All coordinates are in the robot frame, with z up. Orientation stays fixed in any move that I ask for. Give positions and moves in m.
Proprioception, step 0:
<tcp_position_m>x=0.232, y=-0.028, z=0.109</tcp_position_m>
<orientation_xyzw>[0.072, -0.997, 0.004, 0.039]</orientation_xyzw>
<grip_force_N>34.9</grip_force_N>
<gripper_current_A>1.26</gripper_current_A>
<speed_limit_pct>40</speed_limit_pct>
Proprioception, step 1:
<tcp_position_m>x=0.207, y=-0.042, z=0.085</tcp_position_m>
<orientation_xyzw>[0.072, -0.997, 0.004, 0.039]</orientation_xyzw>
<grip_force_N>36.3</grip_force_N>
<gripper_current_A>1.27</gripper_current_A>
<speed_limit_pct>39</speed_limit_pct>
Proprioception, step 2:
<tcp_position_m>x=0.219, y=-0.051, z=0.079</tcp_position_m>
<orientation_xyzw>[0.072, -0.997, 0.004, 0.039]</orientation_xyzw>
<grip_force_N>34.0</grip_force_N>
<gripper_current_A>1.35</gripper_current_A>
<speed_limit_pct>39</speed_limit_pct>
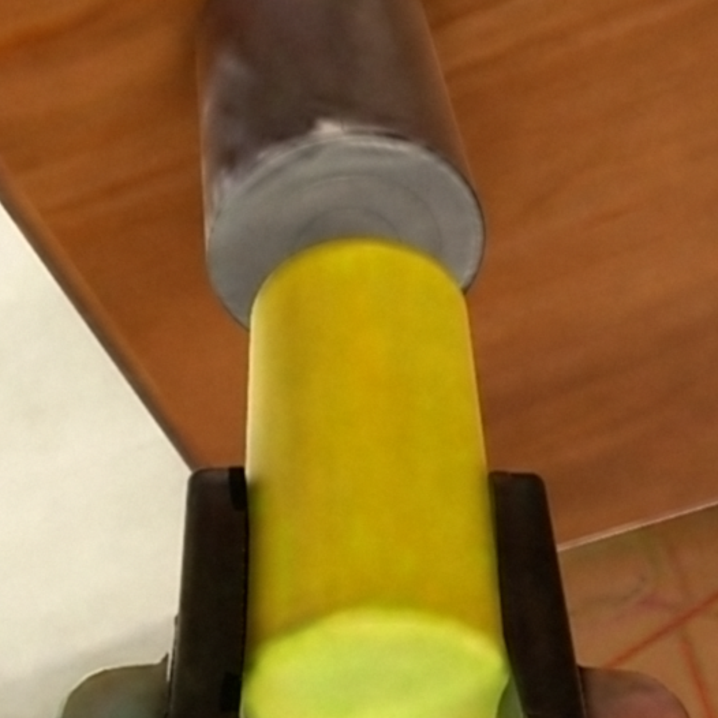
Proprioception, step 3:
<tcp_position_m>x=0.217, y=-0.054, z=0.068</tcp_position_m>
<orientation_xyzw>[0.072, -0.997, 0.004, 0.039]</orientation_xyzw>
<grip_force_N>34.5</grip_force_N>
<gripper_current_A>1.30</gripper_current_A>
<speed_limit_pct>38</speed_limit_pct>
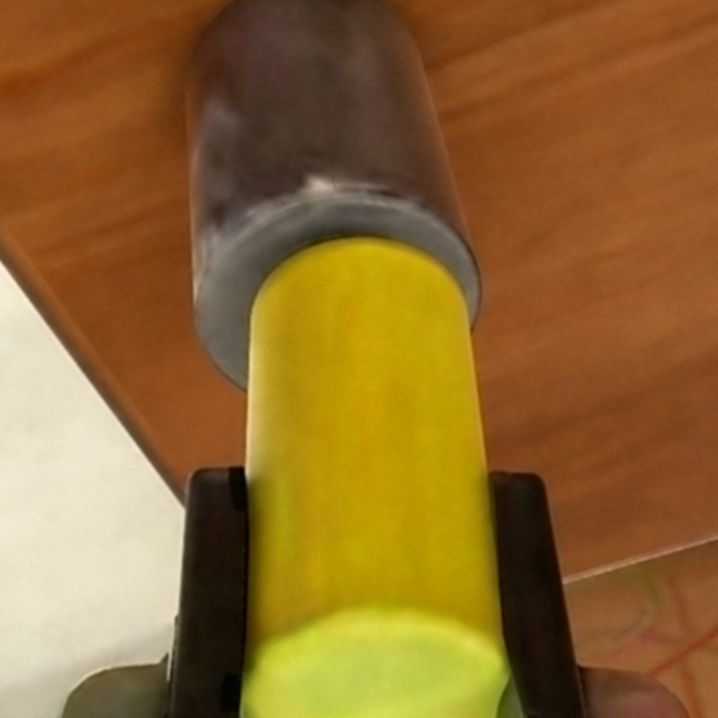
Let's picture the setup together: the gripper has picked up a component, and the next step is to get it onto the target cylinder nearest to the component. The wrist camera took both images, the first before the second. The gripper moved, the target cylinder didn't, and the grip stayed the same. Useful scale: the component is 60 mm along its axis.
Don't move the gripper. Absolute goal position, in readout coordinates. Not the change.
x=0.217, y=-0.054, z=0.068
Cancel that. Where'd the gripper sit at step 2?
x=0.219, y=-0.051, z=0.079
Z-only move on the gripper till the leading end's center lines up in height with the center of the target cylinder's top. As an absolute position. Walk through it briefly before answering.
Now at x=0.217, y=-0.054, z=0.068
Move by x=0.000, y=0.000, z=-0.012
x: 0.217 + 0.000 = 0.217
y: -0.054 + 0.000 = -0.054
z: 0.068 - 0.012 = 0.056
Answer: x=0.217, y=-0.054, z=0.056
